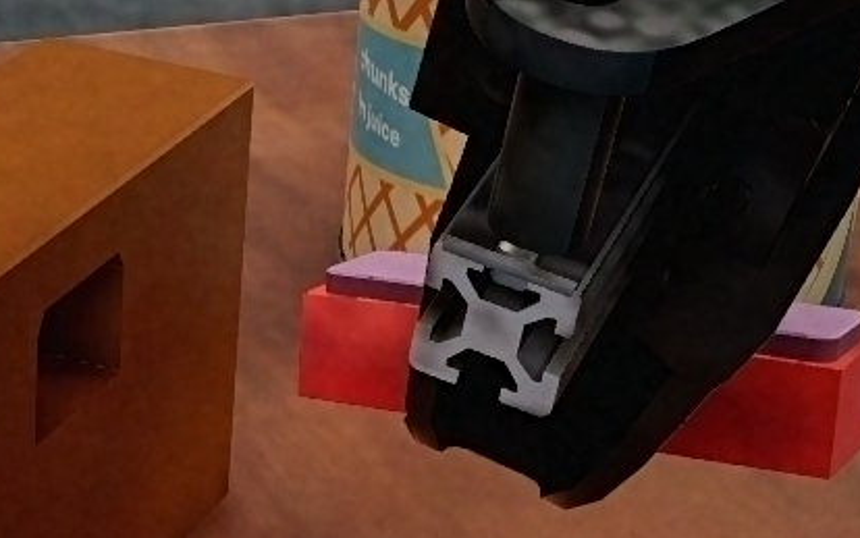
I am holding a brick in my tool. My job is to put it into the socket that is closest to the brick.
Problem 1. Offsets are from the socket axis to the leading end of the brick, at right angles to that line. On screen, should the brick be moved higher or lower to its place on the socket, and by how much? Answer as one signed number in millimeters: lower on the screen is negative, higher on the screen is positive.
-8 mm

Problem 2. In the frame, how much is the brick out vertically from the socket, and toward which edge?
8 mm, toward the top edge

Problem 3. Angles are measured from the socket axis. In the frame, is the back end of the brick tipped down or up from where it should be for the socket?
up

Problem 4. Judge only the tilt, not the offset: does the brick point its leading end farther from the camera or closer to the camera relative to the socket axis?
farther

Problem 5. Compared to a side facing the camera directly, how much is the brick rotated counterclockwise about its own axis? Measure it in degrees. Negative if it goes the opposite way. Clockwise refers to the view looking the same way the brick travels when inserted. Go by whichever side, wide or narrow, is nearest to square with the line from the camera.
12.5

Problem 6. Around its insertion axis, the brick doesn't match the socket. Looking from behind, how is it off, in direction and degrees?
Clockwise by 12.7°

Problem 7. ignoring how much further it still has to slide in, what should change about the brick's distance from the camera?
make it closer

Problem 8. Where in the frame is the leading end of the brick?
(335, 319)

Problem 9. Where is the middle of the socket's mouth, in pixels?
(80, 345)

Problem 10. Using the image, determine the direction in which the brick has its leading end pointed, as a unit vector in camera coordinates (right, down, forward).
[-0.89, -0.16, 0.42]

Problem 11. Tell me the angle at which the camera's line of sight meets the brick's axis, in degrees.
67.2

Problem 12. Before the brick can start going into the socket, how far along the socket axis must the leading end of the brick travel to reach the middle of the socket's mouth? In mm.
20 mm

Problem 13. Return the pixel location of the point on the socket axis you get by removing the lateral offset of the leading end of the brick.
(279, 396)

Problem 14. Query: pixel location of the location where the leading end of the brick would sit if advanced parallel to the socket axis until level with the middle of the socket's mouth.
(143, 272)

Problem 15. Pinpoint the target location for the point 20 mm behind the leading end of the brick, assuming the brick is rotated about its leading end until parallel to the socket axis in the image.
(544, 370)
